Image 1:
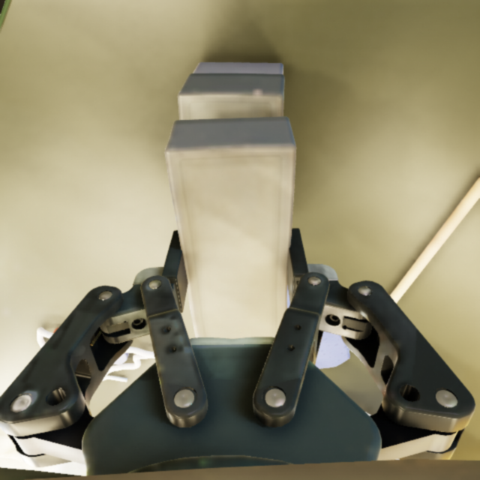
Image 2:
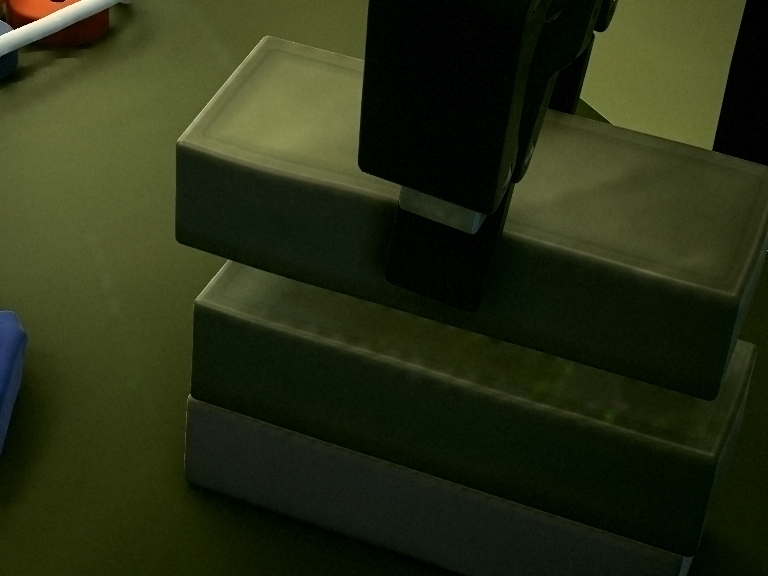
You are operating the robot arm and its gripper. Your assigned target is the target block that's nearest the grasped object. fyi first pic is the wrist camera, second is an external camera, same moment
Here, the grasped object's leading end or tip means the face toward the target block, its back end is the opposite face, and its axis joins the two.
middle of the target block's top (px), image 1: (233,205)
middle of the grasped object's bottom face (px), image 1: (236,231)
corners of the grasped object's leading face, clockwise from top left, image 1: (172,119), (289,114), (280,308), (201,311)
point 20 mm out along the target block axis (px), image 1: (229,227)
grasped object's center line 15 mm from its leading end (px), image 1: (236,249)
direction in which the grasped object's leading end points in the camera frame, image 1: [-0.01, -0.63, 0.77]
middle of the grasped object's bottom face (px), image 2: (470,259)
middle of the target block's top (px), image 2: (479,322)
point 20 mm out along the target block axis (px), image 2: (490,250)
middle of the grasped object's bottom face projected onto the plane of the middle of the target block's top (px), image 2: (460,325)
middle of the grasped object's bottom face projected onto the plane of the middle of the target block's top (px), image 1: (240,211)

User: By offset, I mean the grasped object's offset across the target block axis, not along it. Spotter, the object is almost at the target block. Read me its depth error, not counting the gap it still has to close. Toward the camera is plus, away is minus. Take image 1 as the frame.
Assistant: -2.7 mm

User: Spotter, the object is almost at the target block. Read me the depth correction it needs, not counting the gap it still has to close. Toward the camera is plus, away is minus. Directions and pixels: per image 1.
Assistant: +2.7 mm

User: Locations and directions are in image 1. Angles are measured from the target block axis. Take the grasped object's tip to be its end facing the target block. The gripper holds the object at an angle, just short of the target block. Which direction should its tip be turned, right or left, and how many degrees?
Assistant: Right, 6.2 degrees

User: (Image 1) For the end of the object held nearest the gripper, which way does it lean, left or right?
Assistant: right

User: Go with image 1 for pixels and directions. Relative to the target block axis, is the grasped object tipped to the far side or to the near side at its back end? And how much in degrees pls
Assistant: near side, 1.7°

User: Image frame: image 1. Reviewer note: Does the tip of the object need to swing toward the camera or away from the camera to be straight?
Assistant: The tip needs to swing 1.7° toward the camera.

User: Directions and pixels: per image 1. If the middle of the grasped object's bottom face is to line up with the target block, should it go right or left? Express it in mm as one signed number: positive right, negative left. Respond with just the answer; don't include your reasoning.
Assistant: -4.3

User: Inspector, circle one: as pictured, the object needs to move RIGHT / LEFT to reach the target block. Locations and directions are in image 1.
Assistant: Left

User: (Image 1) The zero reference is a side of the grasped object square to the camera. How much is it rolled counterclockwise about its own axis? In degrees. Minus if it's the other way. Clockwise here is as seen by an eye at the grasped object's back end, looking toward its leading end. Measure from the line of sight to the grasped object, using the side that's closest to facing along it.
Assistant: 2.5

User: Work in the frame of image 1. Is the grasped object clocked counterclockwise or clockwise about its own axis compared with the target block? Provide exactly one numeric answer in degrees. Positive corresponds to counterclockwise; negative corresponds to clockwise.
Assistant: 0.5

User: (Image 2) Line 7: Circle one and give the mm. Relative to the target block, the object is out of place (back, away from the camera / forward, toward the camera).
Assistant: Forward, toward the camera, 2.8 mm
